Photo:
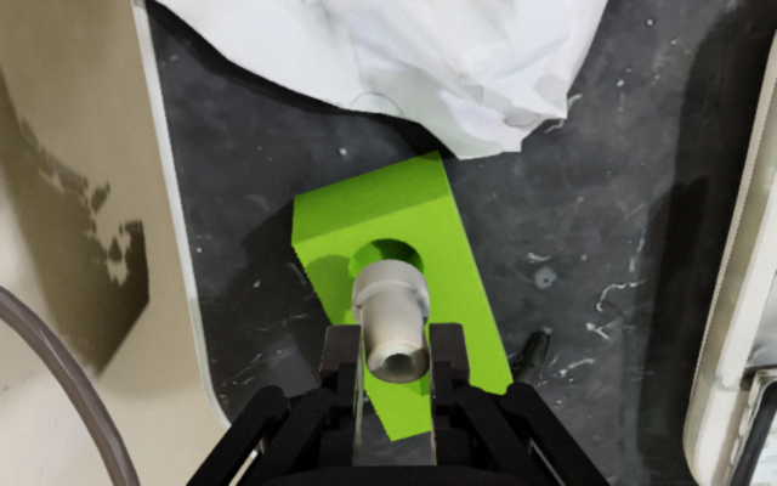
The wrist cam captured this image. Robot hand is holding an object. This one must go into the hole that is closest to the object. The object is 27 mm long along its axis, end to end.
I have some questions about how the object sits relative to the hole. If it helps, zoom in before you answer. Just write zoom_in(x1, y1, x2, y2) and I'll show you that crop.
zoom_in(190, 120, 480, 410)
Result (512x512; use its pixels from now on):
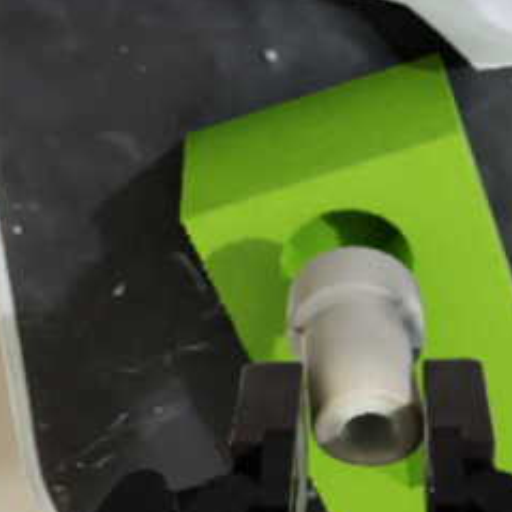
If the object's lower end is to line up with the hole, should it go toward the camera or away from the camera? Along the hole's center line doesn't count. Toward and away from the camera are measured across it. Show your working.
Leading end at (354, 299), hole at (346, 266)
Gap along the axis ≈ 20.8 mm
Pushed straight in, it lands at (346, 220)
Its miss has a component of 45.4 px toward the camera
Scale that way ≈ 4.89 px/mm
Offset = 45.4 / 4.89 = 9.3 mm
=> away
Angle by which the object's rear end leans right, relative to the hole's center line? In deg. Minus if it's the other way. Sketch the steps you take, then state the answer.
Leading end at (354, 299)
20 mm back along its center line: (353, 391)
If it were straight, that would be at (364, 389)
The difference has a component of 11.0 px left
At about 7.21 px/mm, that's 11.0 / 7.21 = 1.5 mm
Its rear end leans asin(1.5 / 20) = 4° that way, so its leading end points right
=> -4
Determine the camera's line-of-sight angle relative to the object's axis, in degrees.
39 degrees
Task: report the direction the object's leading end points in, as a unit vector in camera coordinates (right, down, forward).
[0.01, -0.58, 0.81]
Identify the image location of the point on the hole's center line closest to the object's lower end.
(355, 346)
